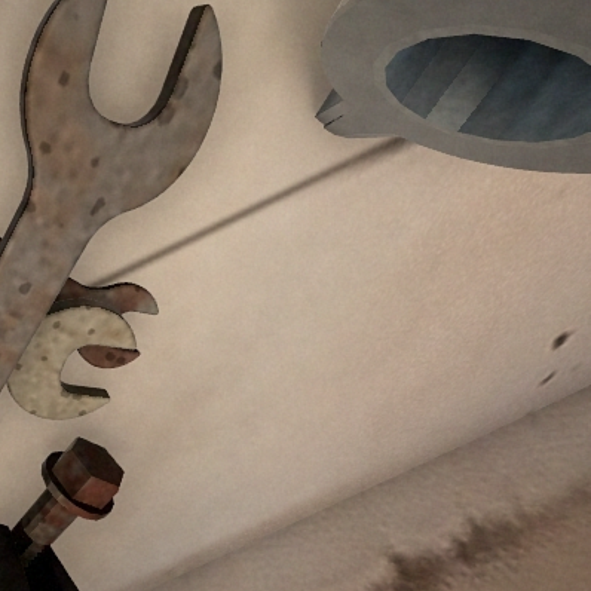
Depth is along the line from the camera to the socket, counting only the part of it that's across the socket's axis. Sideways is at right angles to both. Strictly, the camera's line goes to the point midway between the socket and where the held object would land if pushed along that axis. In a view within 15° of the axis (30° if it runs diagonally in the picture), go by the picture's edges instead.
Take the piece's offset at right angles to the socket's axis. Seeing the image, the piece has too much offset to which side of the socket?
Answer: The left
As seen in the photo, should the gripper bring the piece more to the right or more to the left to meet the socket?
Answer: It should bring it more to the right.
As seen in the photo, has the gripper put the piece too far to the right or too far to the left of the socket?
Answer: It has put it too far to the left.
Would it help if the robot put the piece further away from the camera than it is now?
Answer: No
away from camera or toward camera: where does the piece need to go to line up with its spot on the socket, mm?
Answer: toward camera, 9 mm
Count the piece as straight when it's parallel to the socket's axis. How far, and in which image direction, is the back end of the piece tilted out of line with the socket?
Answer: 8° to the left
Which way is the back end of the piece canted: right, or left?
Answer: It's canted left.
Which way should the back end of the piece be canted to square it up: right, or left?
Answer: It should be canted right.
